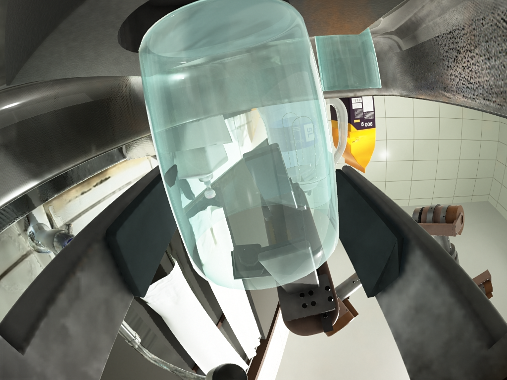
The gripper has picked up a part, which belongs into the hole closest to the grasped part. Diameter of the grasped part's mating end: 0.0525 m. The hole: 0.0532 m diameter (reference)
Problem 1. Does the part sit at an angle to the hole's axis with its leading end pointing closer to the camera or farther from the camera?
Farther
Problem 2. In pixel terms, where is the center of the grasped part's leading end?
(220,32)
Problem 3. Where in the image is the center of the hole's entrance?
(204,24)
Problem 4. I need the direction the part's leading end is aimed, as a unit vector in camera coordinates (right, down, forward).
[-0.19, -0.92, -0.34]
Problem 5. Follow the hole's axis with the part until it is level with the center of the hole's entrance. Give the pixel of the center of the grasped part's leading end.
(218,22)
